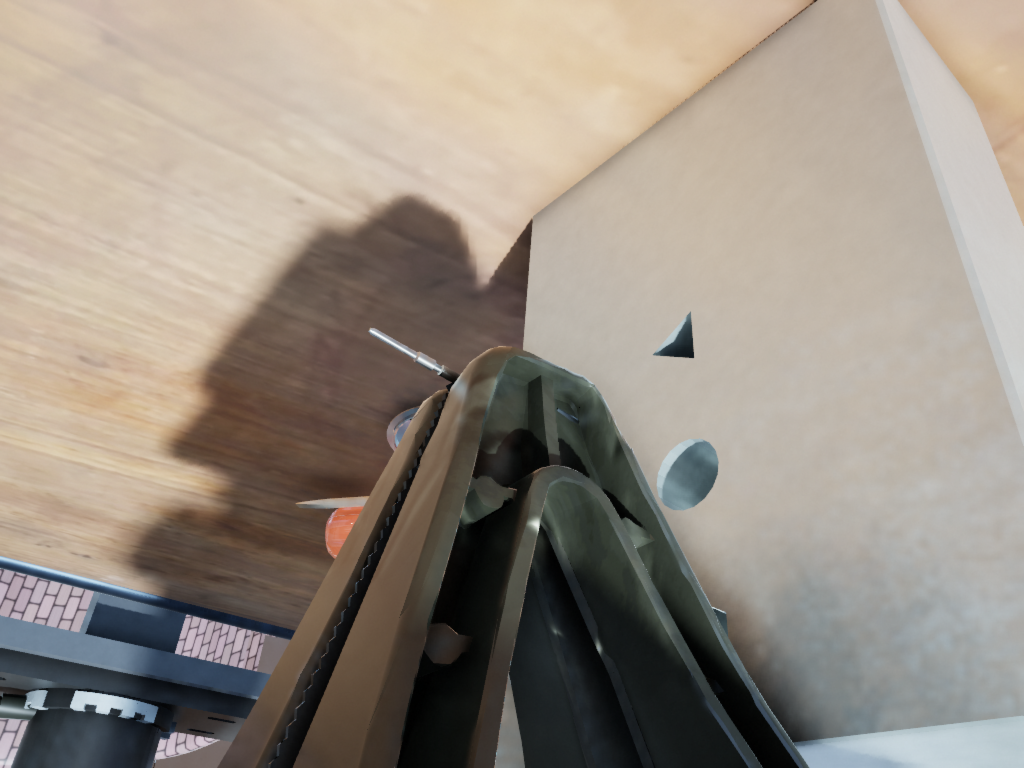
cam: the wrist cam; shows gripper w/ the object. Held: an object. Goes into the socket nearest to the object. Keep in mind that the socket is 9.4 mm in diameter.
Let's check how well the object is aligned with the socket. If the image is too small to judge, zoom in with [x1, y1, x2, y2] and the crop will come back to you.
[280, 208, 840, 768]
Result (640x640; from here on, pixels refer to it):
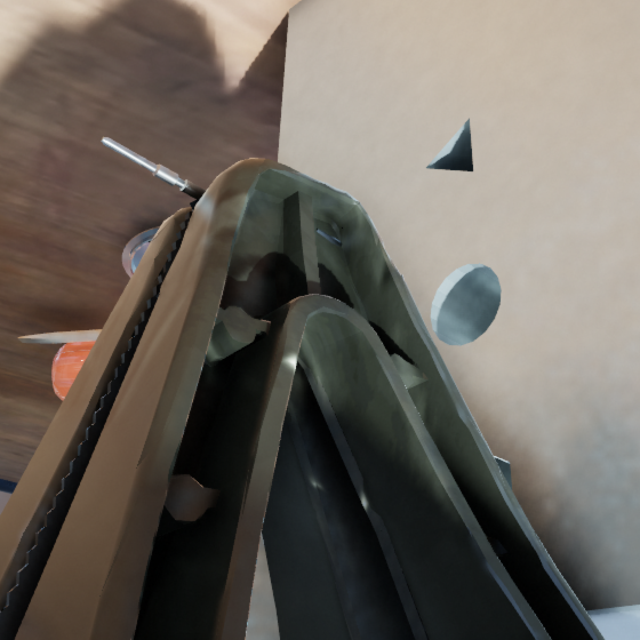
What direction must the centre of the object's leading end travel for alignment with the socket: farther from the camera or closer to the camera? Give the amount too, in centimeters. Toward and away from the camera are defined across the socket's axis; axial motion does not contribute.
farther, 0.43 cm
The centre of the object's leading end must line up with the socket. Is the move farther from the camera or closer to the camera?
farther
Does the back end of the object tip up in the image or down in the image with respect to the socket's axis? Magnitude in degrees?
up, 1°
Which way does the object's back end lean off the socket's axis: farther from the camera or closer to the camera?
farther
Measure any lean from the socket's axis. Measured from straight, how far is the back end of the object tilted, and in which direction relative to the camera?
7°, away from the camera
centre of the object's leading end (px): (324, 264)
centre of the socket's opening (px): (464, 303)
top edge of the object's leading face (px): (344, 229)
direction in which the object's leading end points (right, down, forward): [0.78, 0.46, 0.42]
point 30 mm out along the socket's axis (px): (252, 182)
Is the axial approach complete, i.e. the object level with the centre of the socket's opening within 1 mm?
no
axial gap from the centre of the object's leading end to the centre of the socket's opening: 2.18 cm
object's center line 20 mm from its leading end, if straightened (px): (144, 167)
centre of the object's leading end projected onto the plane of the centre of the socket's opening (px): (475, 346)
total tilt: 7°
